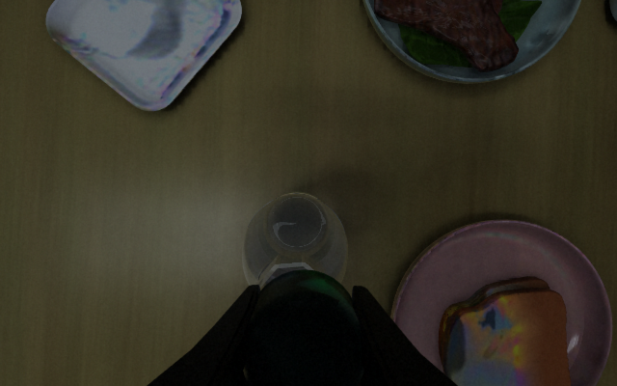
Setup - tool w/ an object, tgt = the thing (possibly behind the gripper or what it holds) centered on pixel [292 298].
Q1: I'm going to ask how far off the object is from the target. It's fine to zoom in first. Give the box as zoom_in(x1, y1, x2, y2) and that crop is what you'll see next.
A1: zoom_in(230, 196, 420, 386)
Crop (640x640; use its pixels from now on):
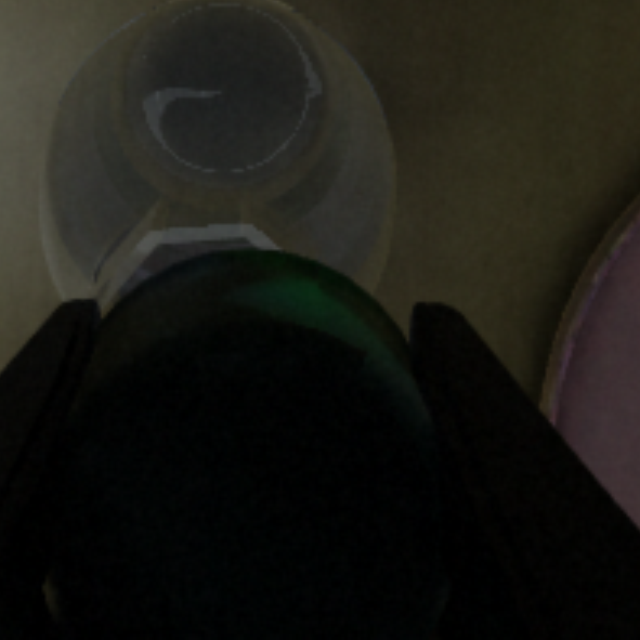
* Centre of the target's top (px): (208,345)
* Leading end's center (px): (247,431)
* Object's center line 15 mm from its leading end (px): (248,518)
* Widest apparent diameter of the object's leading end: 370 px
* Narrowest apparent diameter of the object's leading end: 362 px
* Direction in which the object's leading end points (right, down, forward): [-0.02, -0.01, 1.00]
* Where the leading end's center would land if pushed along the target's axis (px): (245,381)
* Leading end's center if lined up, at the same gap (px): (205,390)
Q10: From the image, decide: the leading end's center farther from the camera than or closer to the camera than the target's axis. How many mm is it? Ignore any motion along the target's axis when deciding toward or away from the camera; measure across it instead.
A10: Farther, 3.5 mm
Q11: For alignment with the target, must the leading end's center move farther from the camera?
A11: No
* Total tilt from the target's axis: 1 deg
